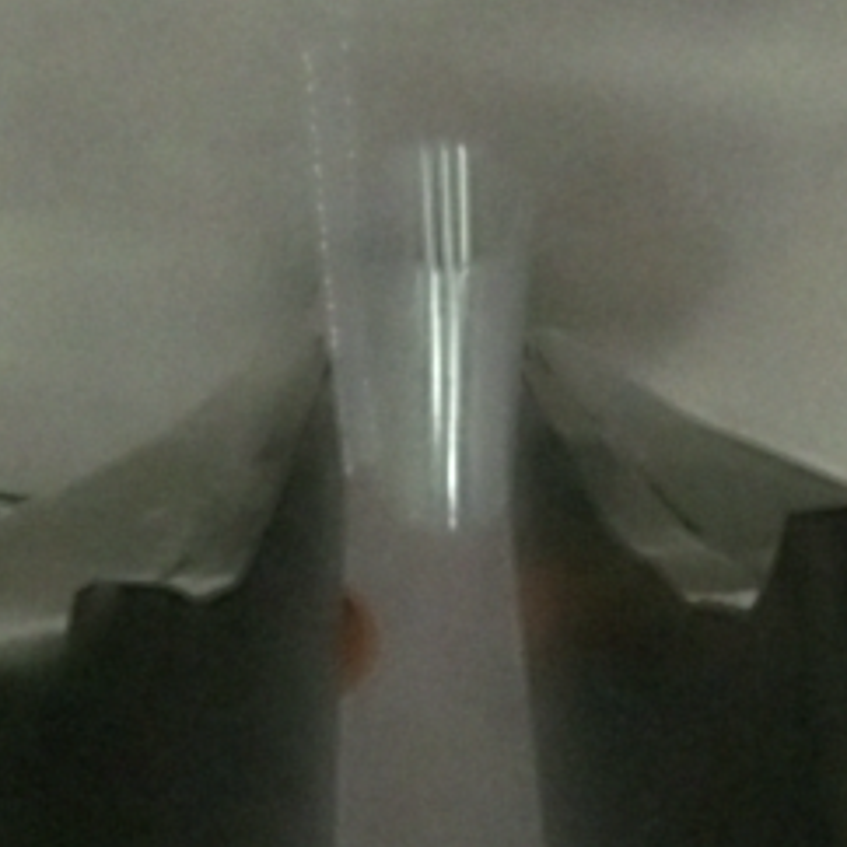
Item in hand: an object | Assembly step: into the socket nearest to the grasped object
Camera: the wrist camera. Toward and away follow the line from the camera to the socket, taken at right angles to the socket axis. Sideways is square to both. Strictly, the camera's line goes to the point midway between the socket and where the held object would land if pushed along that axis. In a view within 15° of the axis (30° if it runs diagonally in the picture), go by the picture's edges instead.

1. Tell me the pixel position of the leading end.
[428, 469]
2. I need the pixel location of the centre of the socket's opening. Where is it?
[290, 628]
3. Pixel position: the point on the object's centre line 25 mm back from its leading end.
[424, 296]
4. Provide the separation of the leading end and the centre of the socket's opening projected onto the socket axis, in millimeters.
29
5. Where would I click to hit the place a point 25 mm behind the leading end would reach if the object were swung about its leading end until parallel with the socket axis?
[513, 312]
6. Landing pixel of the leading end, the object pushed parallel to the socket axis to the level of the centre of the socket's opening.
[360, 594]
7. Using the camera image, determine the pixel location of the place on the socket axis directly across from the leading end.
[345, 508]
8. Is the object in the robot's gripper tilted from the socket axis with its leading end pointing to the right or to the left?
right
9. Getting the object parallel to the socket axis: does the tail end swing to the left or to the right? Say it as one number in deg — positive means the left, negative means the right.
-15
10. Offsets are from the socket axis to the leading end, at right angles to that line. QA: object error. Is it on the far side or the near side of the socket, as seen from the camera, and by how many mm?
Far side, 7 mm
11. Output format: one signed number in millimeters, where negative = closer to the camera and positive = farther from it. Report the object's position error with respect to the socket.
7
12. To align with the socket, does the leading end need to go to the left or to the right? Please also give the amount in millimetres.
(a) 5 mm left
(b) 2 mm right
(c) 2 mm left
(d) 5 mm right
a
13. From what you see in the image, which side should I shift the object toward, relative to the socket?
The left
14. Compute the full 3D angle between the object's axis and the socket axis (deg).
15
